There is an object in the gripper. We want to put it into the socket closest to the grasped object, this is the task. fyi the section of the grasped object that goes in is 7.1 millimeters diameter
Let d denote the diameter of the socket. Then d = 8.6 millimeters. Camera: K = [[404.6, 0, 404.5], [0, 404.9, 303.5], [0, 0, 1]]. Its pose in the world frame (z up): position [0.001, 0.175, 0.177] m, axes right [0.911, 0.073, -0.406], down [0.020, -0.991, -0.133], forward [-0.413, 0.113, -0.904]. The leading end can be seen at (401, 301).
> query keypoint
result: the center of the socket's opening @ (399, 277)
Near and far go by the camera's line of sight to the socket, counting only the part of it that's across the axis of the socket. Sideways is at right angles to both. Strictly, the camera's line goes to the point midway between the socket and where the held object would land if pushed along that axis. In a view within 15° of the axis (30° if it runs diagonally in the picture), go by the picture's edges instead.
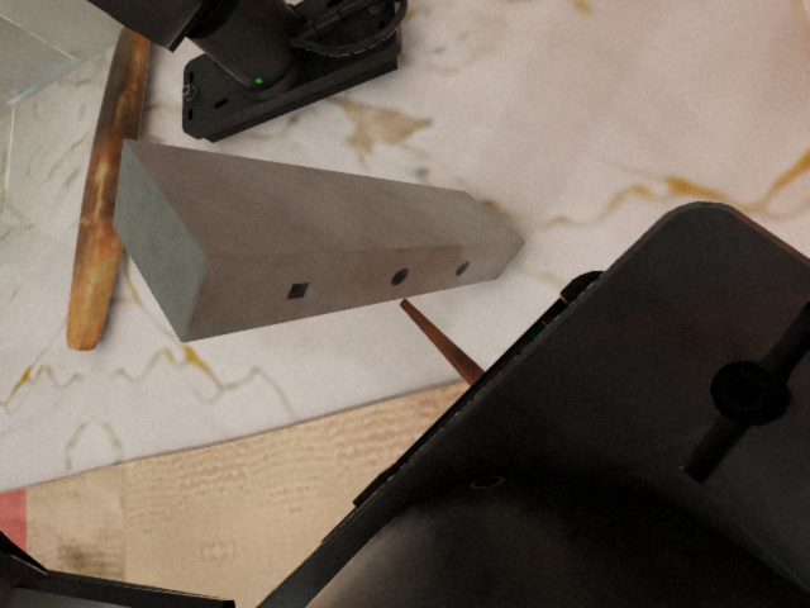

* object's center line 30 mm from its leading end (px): (460, 362)
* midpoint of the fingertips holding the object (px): (564, 465)
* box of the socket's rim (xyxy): [391, 268, 408, 285]
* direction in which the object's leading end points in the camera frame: [-0.68, -0.70, 0.22]
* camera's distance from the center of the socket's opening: 15.4 cm
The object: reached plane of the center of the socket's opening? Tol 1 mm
no
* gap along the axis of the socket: 9.6 mm
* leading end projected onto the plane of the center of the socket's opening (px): (385, 283)
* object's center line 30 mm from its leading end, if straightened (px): (458, 362)
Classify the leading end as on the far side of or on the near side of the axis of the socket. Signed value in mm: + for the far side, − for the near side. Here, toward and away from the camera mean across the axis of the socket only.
-4.5
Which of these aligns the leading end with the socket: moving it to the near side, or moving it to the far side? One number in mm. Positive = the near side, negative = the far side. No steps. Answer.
-4.5
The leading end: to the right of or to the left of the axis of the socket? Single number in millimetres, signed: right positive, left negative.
-5.6
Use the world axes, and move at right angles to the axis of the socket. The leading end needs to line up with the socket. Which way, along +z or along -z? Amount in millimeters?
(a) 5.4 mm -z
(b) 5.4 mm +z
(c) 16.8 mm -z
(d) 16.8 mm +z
a
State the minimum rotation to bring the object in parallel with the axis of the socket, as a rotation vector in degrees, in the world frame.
[-7, -7, 1]
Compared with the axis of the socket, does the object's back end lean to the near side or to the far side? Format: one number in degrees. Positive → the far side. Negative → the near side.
9.9
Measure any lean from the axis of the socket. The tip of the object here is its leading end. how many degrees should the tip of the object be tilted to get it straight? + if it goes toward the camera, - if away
-9.9°
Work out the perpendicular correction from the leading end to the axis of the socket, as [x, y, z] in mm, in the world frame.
[3.1, 3.5, -5.4]
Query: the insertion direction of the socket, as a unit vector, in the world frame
[-0.74, 0.67, 0.00]
